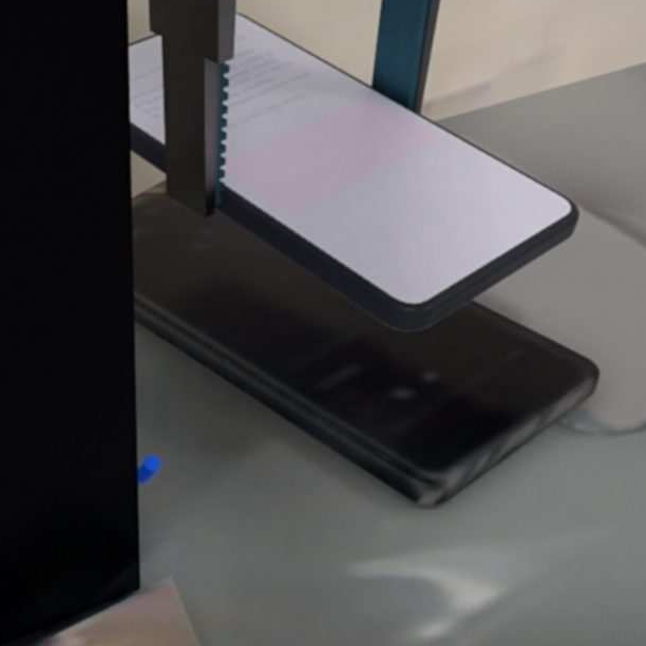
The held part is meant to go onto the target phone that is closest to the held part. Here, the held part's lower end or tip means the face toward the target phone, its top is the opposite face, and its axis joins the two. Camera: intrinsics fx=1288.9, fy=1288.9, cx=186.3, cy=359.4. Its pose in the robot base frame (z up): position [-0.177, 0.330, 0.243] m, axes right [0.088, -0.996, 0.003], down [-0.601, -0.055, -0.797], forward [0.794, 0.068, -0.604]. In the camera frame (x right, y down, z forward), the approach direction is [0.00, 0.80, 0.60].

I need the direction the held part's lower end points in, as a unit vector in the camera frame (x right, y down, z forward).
[-0.08, 0.74, 0.67]

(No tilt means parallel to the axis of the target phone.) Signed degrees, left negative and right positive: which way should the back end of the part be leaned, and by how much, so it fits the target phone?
-5°

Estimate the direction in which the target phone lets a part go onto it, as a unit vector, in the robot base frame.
[0.00, 0.00, -1.00]

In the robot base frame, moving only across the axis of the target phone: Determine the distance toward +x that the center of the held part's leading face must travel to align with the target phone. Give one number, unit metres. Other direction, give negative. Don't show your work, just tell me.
-0.0104

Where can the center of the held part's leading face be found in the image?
(303, 159)

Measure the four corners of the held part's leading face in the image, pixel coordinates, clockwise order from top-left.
(44, 93), (227, 24), (585, 230), (407, 343)

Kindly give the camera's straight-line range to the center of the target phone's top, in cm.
41.6 cm

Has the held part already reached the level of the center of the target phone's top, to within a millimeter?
no

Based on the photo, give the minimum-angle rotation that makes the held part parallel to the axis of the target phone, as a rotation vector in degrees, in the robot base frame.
[-5, 4, 0]

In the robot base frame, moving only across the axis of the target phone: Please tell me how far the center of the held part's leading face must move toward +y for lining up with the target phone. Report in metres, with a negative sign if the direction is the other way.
-0.0011

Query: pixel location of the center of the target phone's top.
(298, 295)

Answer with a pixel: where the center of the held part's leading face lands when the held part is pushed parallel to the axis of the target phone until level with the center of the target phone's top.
(296, 277)

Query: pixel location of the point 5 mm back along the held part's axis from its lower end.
(306, 145)

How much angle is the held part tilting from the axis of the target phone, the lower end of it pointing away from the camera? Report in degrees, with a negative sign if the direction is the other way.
4

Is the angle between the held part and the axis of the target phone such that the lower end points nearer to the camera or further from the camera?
further

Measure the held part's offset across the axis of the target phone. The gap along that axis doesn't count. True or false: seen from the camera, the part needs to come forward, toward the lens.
True

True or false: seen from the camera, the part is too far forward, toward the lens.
False

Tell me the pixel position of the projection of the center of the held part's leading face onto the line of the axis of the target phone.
(306, 175)

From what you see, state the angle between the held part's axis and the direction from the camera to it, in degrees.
58 degrees
